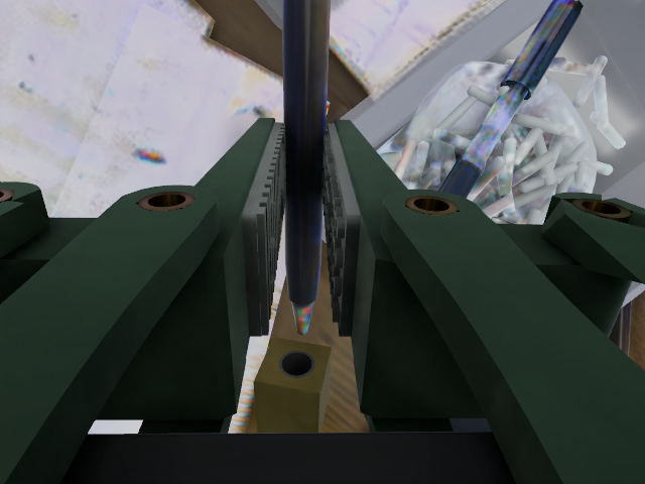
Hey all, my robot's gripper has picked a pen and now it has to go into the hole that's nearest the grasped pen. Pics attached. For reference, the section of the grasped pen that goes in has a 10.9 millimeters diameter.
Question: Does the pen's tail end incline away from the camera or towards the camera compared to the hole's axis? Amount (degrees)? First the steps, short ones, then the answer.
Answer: If it were straight, the pen would be seen about 46° from end-on
It's seen about 47° from end-on
Its tail end leans 47 - 46 = 1° away from the camera, so its leading end points towards the camera
Answer: 1° away
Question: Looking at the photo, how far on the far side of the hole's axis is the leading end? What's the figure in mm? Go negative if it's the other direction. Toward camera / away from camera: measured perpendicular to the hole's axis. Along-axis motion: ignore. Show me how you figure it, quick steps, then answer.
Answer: Leading end at [302, 335], hole at [296, 363]
Gap along the axis ≈ 11.2 mm
Pushed straight in, it lands at [302, 356]
Its miss has a component of 7.3 px away from the camera
Scale that way ≈ 1.98 px/mm
Offset = 7.3 / 1.98 = 3.7 mm
Answer: 3.7
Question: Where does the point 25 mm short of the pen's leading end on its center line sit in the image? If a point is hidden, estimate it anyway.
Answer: [302, 280]
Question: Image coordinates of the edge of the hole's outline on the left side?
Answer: [281, 363]
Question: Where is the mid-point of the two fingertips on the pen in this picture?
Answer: [304, 162]
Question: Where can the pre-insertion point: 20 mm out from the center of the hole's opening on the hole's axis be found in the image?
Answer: [297, 323]
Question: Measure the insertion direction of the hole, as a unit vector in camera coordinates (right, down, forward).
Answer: [-0.03, 0.86, 0.52]
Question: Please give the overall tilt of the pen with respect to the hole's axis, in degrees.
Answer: 1
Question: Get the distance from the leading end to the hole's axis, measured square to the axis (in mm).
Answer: 4.2
